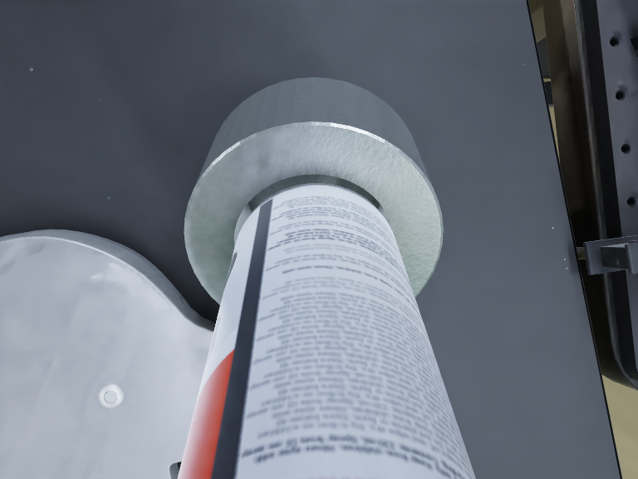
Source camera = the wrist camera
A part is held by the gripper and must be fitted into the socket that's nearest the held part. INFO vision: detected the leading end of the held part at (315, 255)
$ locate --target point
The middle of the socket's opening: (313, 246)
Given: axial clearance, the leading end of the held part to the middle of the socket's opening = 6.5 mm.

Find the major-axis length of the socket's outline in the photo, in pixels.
159 px
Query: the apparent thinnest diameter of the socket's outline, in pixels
132 px
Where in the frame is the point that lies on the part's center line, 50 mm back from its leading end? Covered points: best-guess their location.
(319, 357)
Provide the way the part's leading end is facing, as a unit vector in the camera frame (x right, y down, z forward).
[-0.02, -0.47, 0.88]
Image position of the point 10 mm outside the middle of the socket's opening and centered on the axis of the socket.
(313, 263)
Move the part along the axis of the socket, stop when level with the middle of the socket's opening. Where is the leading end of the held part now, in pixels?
(315, 244)
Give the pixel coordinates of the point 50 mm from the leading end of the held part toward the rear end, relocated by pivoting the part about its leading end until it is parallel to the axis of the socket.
(315, 371)
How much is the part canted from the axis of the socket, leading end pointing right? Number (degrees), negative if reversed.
-1.0
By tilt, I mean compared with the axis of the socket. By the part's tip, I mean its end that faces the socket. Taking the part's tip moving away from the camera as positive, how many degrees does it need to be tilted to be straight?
-5.6°
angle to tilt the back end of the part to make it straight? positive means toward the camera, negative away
-5.6°
